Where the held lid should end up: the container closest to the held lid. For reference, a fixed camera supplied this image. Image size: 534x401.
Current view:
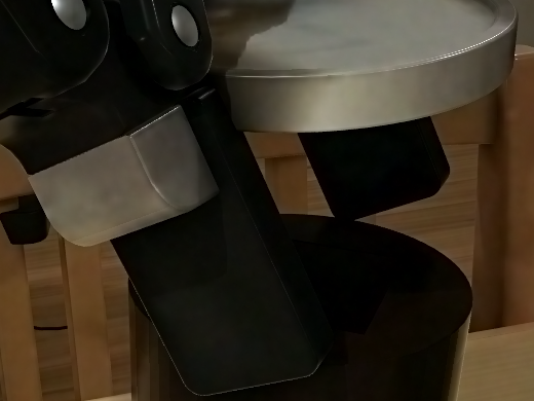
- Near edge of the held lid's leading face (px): [301, 133]
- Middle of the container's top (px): [297, 277]
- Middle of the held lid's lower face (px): [305, 64]
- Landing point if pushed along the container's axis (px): [292, 277]
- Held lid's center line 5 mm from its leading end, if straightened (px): [308, 28]
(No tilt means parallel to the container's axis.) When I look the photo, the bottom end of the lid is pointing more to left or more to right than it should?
right
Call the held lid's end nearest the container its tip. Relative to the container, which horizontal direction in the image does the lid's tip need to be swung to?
Left
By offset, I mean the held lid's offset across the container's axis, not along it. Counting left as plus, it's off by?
0.8 mm
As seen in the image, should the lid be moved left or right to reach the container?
Right
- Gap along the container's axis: 33.7 mm
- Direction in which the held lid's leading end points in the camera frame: [0.07, 0.85, 0.52]
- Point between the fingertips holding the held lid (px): [344, 293]
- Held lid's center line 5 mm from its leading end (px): [305, 28]
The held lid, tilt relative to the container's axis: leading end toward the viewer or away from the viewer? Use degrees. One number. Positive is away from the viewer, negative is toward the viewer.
+3
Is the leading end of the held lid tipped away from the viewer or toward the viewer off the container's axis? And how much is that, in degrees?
Away, 3°
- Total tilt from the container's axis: 5°
